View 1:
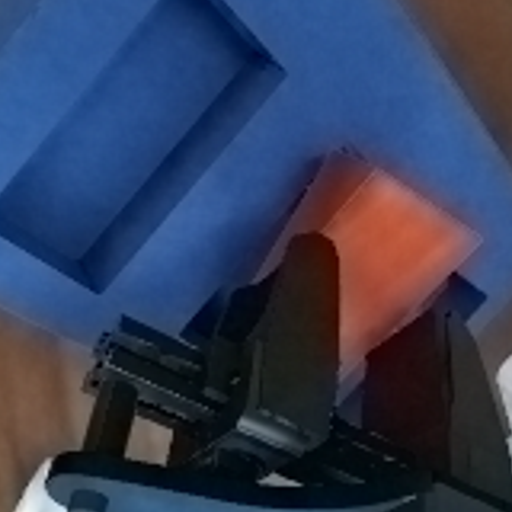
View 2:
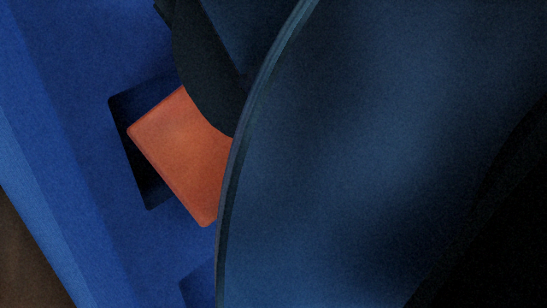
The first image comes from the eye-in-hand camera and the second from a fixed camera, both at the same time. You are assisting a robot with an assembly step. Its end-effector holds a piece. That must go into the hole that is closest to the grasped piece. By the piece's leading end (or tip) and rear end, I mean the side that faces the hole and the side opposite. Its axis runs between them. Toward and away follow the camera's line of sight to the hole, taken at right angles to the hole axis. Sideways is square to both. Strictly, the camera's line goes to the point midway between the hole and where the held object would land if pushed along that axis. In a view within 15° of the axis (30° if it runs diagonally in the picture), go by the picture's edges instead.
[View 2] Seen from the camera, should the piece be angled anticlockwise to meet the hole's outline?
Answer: No
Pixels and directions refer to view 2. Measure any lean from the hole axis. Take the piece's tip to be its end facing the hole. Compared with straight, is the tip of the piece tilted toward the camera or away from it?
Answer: The tip is tilted 11° away from the camera.
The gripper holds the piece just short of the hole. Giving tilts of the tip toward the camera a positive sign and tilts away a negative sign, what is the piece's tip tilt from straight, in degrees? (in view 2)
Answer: -11°
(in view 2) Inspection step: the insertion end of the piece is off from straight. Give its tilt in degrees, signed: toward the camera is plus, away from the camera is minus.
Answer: -11°
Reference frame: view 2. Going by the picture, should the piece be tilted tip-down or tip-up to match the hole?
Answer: tip-up
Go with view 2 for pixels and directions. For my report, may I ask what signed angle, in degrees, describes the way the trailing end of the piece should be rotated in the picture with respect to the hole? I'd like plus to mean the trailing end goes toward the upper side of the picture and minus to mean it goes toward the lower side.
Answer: -20°
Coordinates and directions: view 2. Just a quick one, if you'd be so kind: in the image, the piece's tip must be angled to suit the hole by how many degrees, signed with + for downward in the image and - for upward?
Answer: -20°
